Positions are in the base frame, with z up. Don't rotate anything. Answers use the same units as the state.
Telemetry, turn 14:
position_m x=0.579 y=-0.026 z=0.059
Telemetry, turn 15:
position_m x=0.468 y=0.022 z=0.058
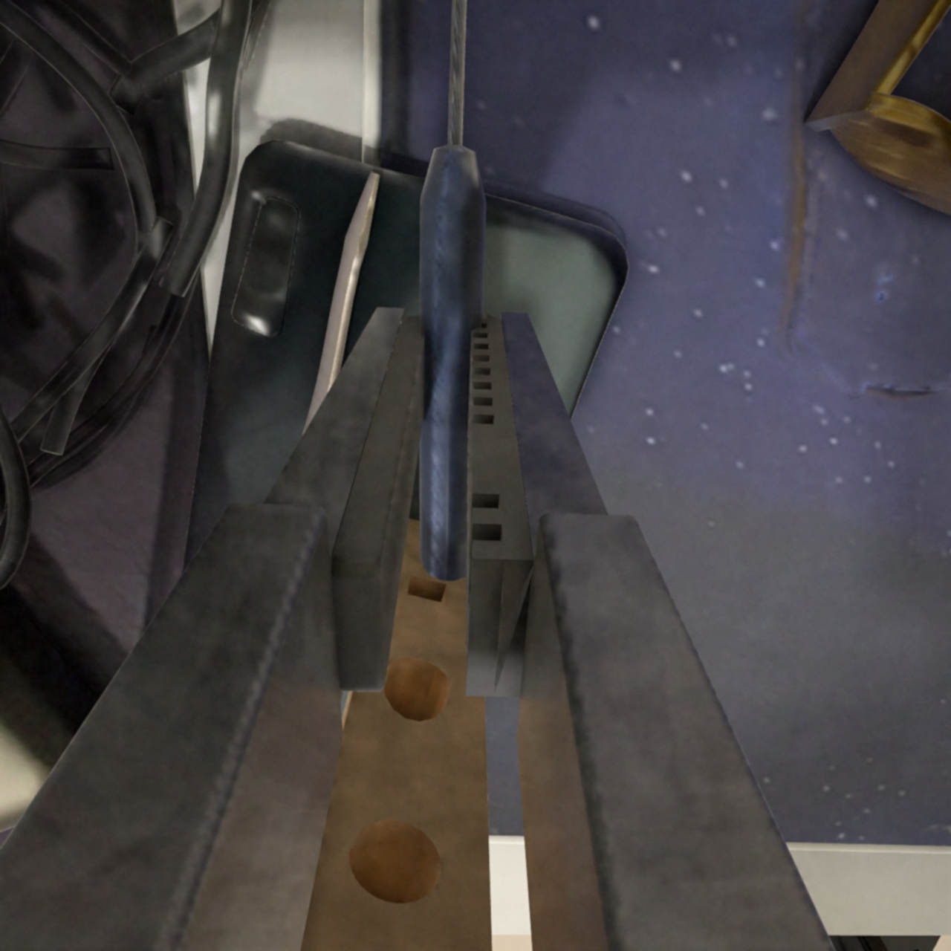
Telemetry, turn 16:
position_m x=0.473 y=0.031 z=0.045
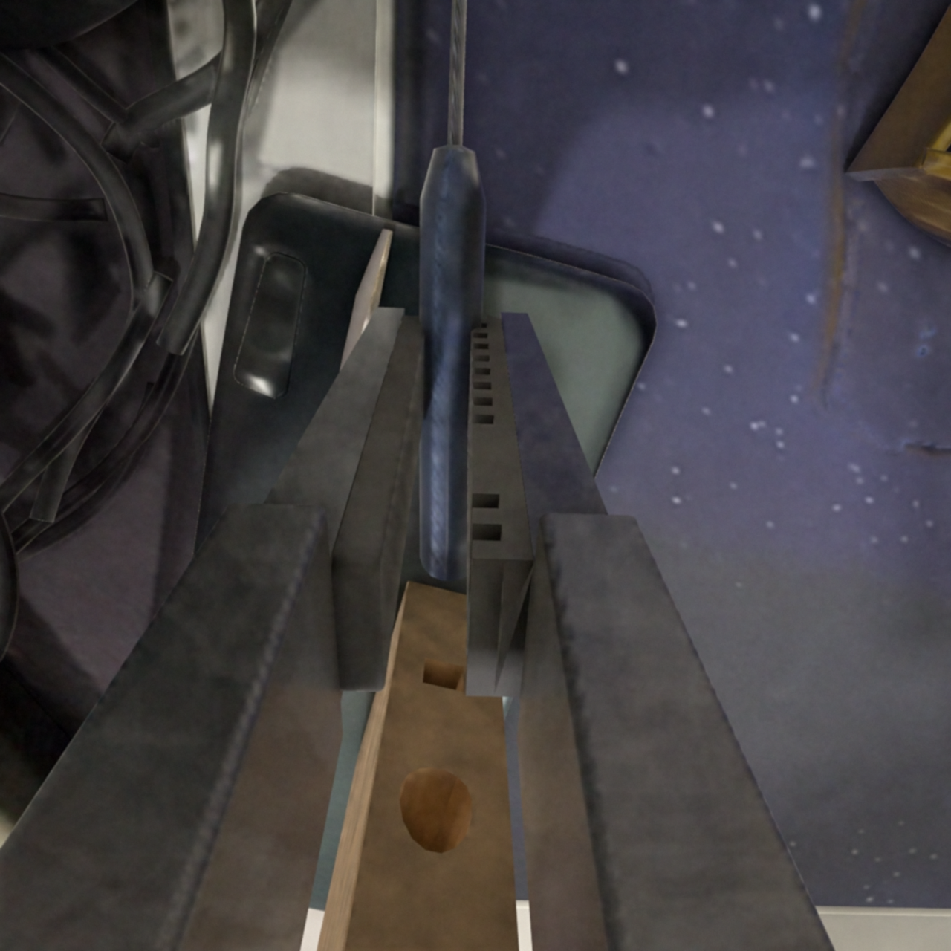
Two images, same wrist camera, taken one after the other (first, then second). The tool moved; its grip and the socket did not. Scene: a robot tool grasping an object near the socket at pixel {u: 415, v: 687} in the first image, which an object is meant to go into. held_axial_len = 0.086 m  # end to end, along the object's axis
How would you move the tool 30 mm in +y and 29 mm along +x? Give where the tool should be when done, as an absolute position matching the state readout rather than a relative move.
x=0.502 y=0.061 z=0.045
